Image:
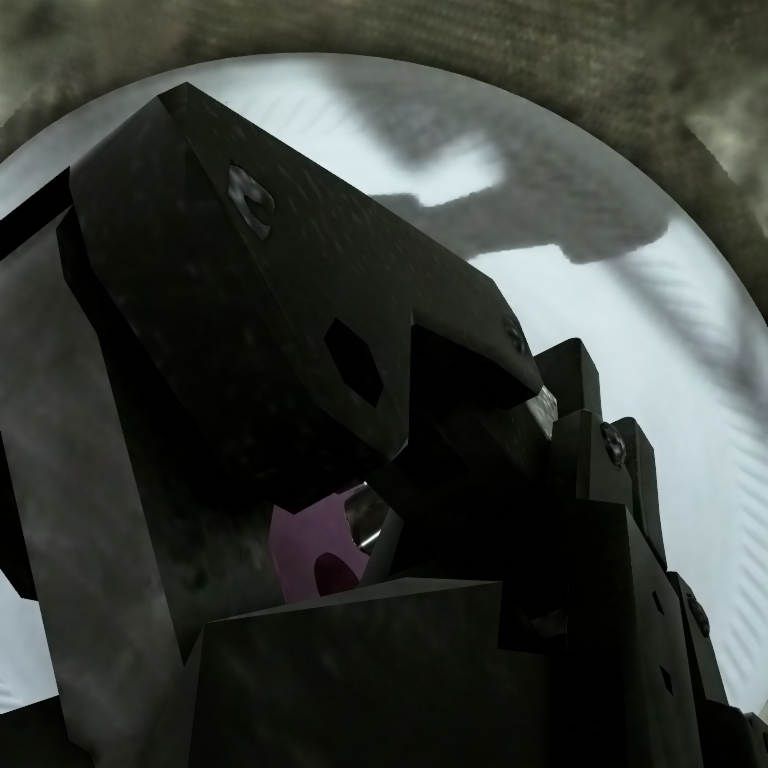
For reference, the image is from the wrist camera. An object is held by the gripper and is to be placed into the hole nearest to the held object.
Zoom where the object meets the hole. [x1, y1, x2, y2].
[210, 410, 480, 680]
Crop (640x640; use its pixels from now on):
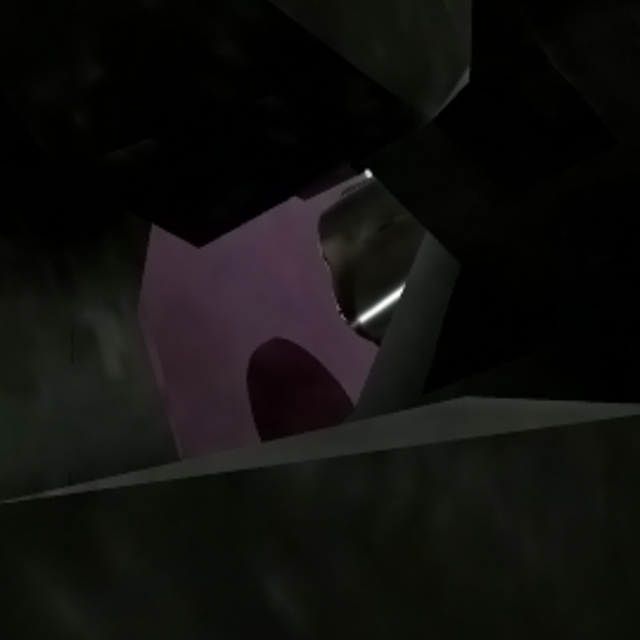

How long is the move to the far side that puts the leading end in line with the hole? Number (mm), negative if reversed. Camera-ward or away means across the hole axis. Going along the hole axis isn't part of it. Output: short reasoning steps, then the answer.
Leading end at (375, 278), hole at (315, 433)
Gap along the axis ≈ 10.7 mm
Pushed straight in, it lands at (267, 344)
Its miss has a component of 1.7 px to the far side
Scale that way ≈ 5.61 px/mm
Offset = 1.7 / 5.61 = 0.3 mm
Answer: -0.3

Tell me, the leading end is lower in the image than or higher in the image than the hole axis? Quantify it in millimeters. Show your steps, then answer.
Leading end at (375, 278), hole at (315, 433)
Gap along the axis ≈ 10.7 mm
Pushed straight in, it lands at (267, 344)
Its miss has a component of 101.1 px toward the top of the picture
Scale that way ≈ 12.92 px/mm
Offset = 101.1 / 12.92 = 7.8 mm
Answer: Higher, 7.8 mm

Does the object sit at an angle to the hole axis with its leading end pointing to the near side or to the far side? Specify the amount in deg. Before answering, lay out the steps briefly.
Leading end at (375, 278)
10 mm back along its center line: (480, 226)
If it were straight, that would be at (480, 214)
The difference has a component of 4.8 px to the near side
At about 4.3 px/mm, that's 4.8 / 4.3 = 1.1 mm
Its tail end leans asin(1.1 / 10) = 6° that way, so its leading end points to the far side
Answer: Far side, 6 degrees

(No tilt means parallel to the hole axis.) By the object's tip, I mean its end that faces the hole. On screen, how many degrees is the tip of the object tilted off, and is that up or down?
5°, up

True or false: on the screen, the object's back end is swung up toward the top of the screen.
False

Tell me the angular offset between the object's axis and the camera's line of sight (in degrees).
61 degrees

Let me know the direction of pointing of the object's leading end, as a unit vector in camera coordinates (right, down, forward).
[-0.80, 0.46, 0.40]

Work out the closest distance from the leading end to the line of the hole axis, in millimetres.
7.8 mm
